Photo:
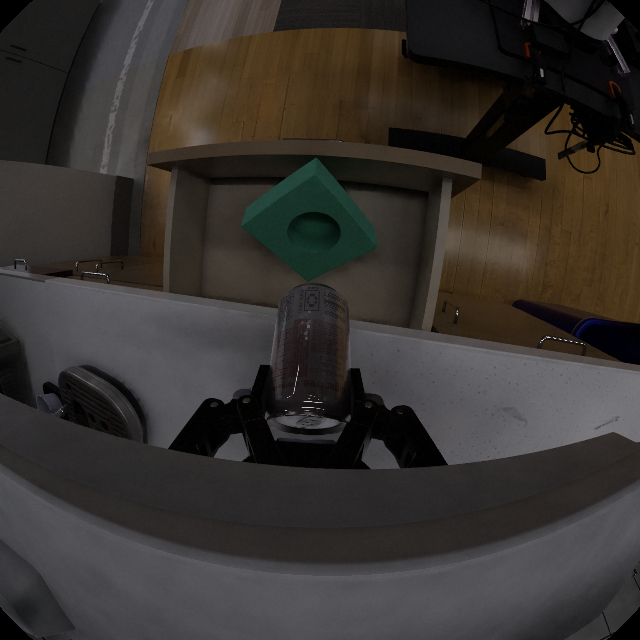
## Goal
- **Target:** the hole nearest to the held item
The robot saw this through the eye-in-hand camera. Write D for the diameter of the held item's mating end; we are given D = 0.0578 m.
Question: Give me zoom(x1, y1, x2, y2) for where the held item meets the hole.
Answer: zoom(160, 170, 550, 560)
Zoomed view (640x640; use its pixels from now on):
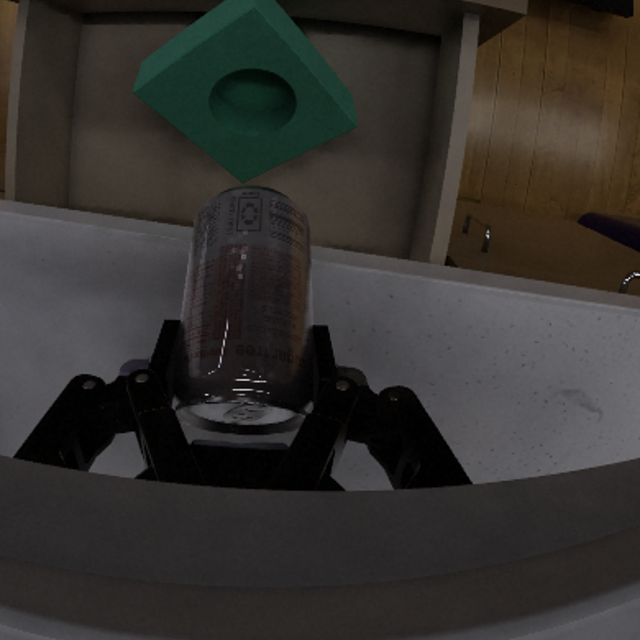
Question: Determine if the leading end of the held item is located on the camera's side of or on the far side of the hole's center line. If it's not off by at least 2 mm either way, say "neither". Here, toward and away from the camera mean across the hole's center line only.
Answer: Camera's side
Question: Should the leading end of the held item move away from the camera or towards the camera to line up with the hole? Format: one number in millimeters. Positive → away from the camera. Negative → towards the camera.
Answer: 15.1
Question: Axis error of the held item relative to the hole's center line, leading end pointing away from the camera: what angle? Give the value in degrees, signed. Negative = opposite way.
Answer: 1
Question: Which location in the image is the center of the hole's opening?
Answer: [252, 104]
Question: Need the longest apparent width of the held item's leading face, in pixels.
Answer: 93 px
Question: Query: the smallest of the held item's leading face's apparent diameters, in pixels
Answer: 58 px
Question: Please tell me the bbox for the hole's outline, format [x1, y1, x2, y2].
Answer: [208, 68, 296, 135]
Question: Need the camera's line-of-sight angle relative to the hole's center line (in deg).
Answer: 39°
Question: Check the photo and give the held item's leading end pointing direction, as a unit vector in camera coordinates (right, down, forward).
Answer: [0.03, -0.82, 0.57]
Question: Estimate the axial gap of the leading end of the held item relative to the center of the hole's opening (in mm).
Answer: 106.1 mm
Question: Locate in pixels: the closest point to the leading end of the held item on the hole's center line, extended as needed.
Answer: [246, 232]
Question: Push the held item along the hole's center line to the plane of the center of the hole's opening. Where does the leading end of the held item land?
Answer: [258, 86]
